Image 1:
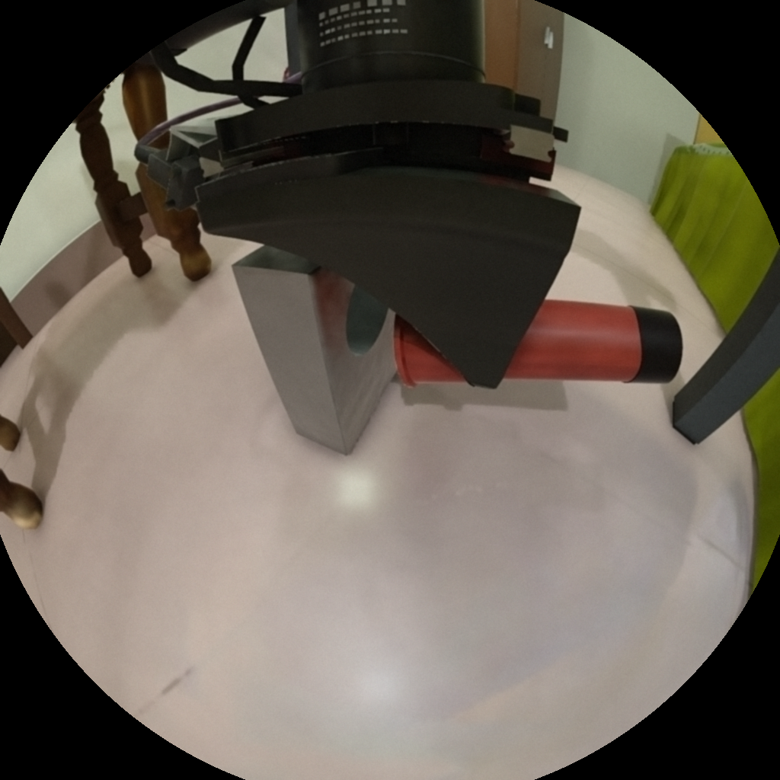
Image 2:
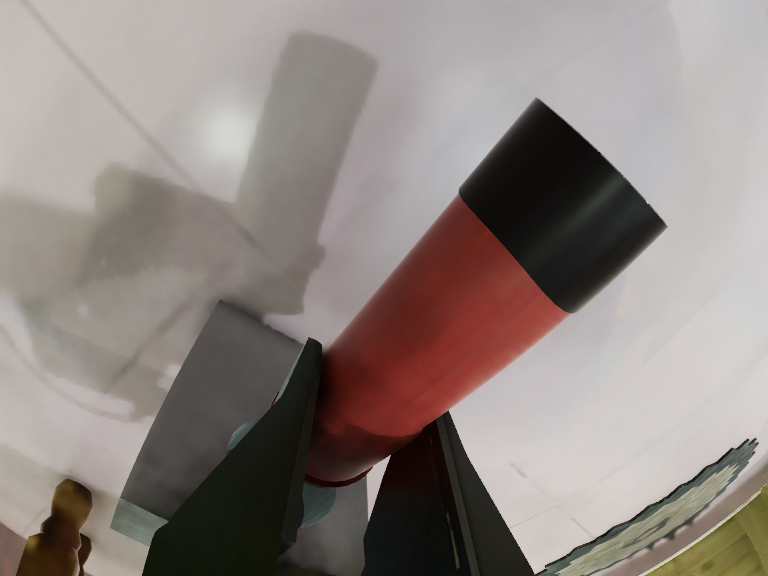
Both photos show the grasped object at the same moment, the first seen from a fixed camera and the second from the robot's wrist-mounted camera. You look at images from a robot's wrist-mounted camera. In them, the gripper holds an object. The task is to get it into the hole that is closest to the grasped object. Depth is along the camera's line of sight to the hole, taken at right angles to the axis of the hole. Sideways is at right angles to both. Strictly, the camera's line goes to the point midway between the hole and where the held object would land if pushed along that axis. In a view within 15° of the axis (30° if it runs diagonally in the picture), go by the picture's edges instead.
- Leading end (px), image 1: (409, 339)
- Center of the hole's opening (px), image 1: (371, 307)
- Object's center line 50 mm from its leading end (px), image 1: (515, 339)
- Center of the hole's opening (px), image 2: (283, 470)
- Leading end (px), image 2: (324, 431)
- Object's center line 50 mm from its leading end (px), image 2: (391, 372)
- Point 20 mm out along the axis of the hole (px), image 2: (308, 448)
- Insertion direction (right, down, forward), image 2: [-0.62, 0.71, 0.34]
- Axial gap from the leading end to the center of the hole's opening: 0.0221 m
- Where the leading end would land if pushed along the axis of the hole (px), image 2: (296, 457)
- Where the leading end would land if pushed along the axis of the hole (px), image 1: (367, 327)

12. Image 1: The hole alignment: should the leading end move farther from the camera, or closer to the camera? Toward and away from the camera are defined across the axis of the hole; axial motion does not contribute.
Closer

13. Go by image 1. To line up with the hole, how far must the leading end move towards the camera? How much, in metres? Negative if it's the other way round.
0.0021

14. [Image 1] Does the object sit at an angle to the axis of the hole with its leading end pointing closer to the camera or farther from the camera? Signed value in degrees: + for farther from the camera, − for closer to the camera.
4

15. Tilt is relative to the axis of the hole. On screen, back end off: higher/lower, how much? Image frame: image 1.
Higher, 17°

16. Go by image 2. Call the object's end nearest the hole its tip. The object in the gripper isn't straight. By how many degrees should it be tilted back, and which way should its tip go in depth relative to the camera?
17°, tip toward the camera

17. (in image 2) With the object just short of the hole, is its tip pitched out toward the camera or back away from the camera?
Back away from the camera
